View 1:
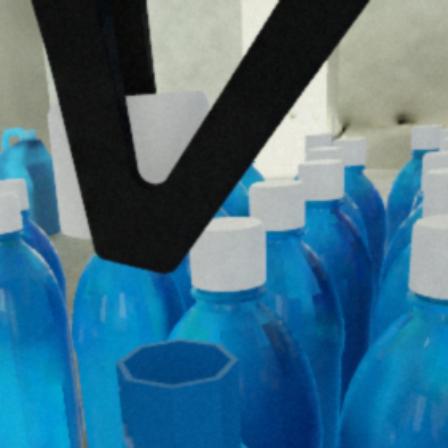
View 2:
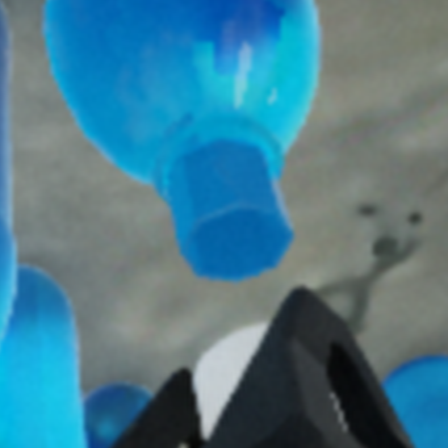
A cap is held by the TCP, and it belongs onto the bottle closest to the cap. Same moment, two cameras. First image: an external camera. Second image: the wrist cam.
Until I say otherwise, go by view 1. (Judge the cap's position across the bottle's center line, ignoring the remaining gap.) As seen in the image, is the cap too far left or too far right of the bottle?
Too far left

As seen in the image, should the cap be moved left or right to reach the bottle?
Right

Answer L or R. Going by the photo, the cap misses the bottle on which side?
L

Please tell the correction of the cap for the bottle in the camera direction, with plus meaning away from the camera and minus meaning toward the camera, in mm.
-6 mm

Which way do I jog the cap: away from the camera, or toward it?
toward

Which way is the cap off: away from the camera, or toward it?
away
